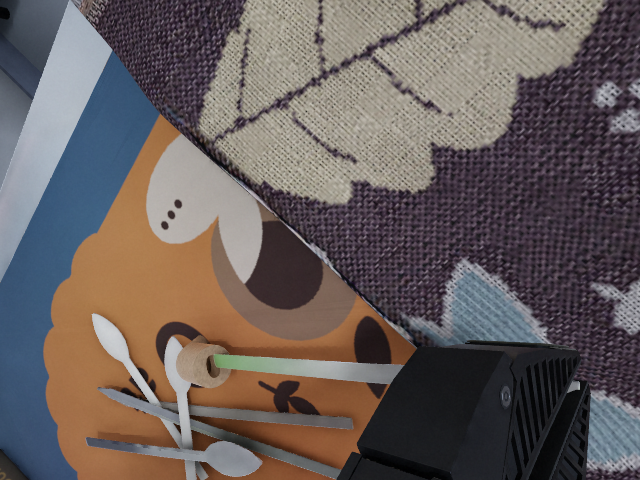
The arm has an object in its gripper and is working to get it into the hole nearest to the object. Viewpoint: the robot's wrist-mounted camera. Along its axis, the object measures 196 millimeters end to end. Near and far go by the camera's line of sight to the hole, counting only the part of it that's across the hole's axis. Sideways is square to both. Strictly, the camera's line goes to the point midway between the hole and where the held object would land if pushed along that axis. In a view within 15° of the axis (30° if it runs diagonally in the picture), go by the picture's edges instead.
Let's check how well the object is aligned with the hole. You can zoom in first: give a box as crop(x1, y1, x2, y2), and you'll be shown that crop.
crop(170, 310, 270, 410)
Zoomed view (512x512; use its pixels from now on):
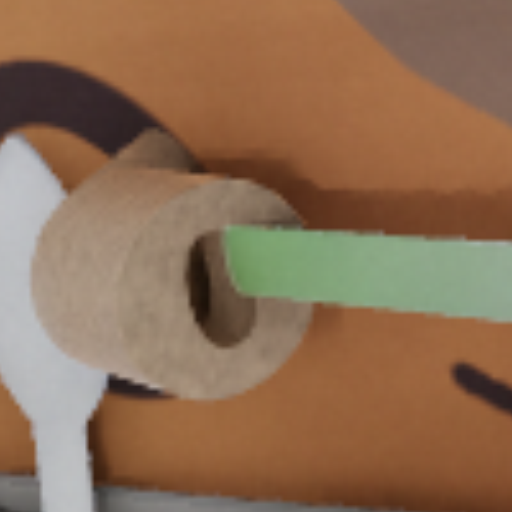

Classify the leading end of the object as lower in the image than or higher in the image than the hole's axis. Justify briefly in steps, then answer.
Leading end at (234, 259), hole at (220, 289)
Gap along the axis ≈ 6.6 mm
Pushed straight in, it lands at (212, 255)
Its miss has a component of 31.2 px toward the top of the picture
Scale that way ≈ 8.65 px/mm
Offset = 31.2 / 8.65 = 3.6 mm
Answer: Higher

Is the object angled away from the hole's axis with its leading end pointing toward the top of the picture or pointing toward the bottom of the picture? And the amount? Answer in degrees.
Down, 4°

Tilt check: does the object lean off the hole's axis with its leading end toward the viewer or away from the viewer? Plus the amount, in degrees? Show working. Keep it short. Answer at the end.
If it were straight, the object would be seen about 24° from end-on
It's seen about 33° from end-on
Its tail end leans 33 - 24 = 9° away from the viewer, so its leading end points toward the viewer
Answer: Toward, 9°

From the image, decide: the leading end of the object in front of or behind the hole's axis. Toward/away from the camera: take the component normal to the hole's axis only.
In front

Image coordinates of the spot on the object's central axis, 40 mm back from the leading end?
(443, 274)

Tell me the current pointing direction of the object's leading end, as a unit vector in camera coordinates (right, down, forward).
[-0.73, 0.15, 0.67]
